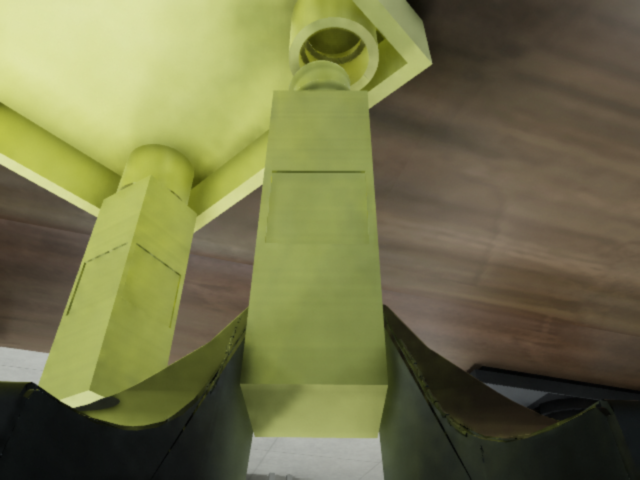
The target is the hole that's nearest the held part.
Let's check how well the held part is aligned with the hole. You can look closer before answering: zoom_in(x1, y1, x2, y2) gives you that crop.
zoom_in(220, 0, 520, 300)
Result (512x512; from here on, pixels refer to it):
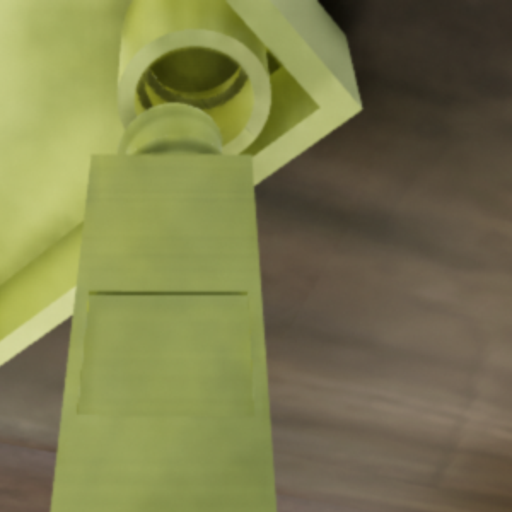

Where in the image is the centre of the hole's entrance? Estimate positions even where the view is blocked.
(194, 102)

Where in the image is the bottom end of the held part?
(174, 142)

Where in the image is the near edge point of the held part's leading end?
(173, 99)

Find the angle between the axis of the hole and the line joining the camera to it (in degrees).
31.9°

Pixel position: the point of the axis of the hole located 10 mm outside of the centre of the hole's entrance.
(194, 130)

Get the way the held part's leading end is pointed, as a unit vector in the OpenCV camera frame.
[0.01, -0.77, 0.64]

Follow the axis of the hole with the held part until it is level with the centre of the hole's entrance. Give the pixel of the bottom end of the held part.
(174, 140)

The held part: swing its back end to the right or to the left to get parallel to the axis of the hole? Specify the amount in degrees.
right, 0.6°

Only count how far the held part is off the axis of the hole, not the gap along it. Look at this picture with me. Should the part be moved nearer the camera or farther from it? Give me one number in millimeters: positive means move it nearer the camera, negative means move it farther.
+9.1 mm

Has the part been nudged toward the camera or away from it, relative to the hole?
Away from it

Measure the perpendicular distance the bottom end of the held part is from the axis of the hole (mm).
10.0 mm
